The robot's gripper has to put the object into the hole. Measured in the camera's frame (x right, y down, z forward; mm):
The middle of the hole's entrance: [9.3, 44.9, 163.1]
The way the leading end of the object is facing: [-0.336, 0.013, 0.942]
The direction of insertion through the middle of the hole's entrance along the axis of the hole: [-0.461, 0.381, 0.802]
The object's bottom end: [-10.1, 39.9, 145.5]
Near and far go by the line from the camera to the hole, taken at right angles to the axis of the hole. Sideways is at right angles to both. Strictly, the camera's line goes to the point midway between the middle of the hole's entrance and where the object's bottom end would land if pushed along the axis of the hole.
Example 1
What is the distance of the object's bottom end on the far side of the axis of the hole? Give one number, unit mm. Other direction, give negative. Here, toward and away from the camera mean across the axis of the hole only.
-24.9
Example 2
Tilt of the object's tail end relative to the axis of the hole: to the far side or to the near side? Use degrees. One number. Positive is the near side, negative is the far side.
14
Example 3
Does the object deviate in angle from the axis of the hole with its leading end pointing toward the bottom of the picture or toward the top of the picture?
up
